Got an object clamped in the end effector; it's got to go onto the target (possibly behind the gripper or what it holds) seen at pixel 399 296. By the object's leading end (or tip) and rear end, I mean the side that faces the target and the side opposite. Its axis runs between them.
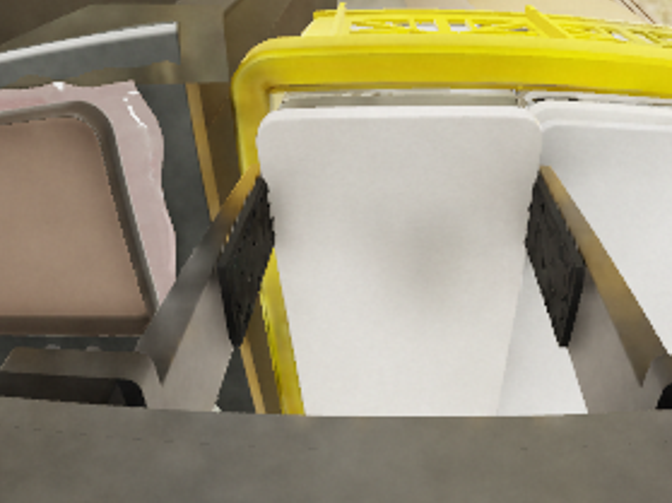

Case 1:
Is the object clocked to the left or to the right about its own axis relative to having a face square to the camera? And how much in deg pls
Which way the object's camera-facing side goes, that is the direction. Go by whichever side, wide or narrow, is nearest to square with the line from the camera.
0°
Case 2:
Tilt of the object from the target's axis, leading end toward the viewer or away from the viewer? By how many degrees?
4° toward
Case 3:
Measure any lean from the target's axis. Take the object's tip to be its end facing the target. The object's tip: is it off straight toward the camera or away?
Toward, by 4°.
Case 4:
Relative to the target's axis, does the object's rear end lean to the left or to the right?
left
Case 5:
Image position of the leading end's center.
(400, 324)
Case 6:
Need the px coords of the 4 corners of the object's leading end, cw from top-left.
(254, 109), (541, 106), (485, 450), (316, 450)
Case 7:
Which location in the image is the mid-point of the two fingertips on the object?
(400, 201)
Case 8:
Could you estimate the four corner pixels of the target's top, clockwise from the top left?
(274, 95), (525, 93), (480, 426), (315, 429)
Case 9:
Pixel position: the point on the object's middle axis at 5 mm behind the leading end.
(400, 335)
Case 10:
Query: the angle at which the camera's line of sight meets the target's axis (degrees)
39
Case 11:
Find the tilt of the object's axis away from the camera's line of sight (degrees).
46
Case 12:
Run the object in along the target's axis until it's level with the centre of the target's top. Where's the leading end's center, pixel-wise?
(398, 292)
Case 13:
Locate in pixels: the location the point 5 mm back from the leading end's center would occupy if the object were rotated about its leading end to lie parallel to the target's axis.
(400, 334)
